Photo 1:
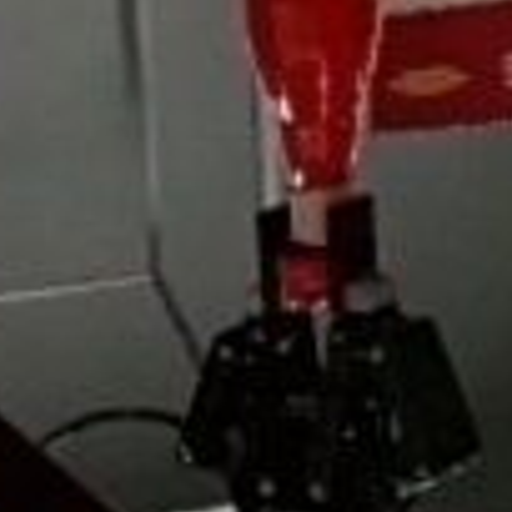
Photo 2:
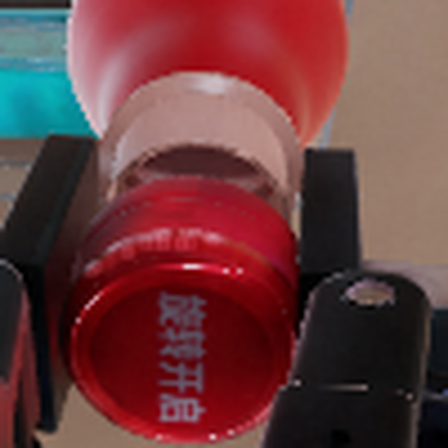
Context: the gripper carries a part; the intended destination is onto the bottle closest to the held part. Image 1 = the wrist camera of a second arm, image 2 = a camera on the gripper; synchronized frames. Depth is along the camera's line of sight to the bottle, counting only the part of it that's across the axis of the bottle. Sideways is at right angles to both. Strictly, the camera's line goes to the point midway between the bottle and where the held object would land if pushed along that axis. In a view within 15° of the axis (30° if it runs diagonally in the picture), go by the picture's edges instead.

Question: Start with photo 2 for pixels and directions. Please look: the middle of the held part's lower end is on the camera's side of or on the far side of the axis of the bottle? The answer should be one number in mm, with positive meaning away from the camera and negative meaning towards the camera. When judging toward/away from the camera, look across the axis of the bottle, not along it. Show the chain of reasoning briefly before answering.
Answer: Photo 2: leading end at [192, 273], bottle at [196, 224]
Photo 1: leading end at [316, 250], bottle at [322, 234]
Let g be the gap along the axis, d the offset away from photo 2's camera, and s the offset to the right in photo 2
s ≈ -0.1 mm
In photo 2 it looks 6.1 mm out along the axis: 0.44 g + 0.9 d = 6.1
In photo 1 it looks 5.4 mm out along the axis: 0.98 g + 0.15 d - 0.11 s = 5.4
Solving: g = 4.8 mm, d = 4.4 mm
Answer: 4.4
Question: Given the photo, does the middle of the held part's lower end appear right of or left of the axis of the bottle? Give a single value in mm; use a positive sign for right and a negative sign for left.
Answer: -0.1
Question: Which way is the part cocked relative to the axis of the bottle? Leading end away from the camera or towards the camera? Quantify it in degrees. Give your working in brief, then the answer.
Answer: Leading end at [192, 273]
10 mm back along its center line: [186, 315]
If it were straight, that would be at [189, 312]
The difference has a component of 3.5 px away from the camera
At about 7.25 px/mm, that's 3.5 / 7.25 = 0.5 mm
Its tail end leans asin(0.5 / 10) = 3° that way, so its leading end points towards the camera
Answer: Towards, 3°
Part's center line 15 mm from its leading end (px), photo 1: [316, 290]
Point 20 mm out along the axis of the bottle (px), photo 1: [323, 287]
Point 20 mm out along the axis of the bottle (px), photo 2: [191, 301]
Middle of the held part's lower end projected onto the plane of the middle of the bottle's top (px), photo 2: [193, 255]
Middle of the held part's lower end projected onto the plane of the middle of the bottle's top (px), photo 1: [316, 237]
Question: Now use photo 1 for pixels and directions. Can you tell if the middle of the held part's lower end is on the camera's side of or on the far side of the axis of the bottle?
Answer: Camera's side
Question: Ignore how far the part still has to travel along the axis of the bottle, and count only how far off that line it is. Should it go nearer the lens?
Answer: No
